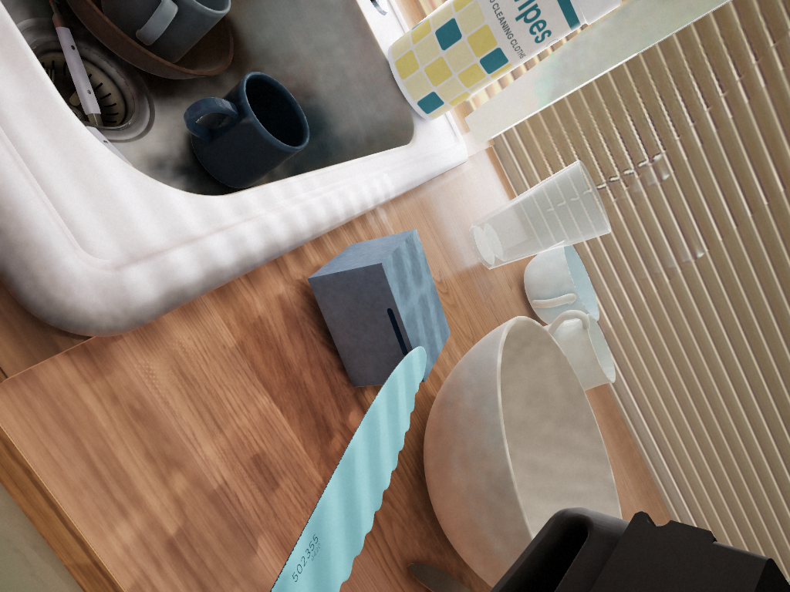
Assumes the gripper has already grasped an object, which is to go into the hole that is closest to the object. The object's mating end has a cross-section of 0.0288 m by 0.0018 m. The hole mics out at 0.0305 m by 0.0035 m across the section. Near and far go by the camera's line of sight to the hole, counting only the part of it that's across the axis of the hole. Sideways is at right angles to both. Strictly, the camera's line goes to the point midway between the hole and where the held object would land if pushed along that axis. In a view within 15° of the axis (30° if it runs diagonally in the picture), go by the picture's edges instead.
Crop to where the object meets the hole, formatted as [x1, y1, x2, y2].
[290, 280, 540, 530]
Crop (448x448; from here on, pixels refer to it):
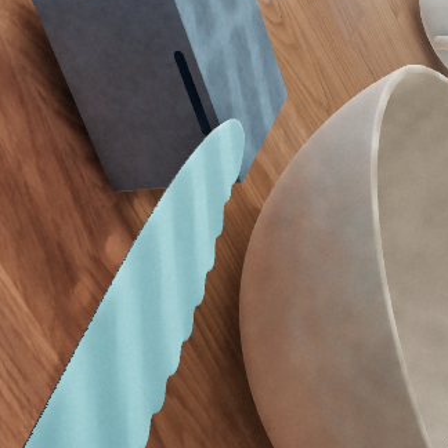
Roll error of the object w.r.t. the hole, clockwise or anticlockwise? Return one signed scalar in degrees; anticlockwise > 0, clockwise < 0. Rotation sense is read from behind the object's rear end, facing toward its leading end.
-6
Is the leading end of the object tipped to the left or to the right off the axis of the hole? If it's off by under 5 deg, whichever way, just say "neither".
neither
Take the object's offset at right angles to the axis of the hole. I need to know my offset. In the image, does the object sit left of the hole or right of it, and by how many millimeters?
Right of it, 18 mm
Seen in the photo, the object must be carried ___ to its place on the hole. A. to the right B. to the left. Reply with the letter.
B
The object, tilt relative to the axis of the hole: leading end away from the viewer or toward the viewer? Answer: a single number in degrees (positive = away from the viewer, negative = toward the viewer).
-1
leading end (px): (241,128)
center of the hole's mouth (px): (193,94)
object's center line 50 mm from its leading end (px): (184,236)
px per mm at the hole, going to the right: 3.2
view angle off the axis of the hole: 37 deg
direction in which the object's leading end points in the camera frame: [0.35, -0.45, 0.82]
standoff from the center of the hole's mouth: 3 mm
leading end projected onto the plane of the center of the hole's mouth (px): (245,122)
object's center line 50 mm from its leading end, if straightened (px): (182,232)
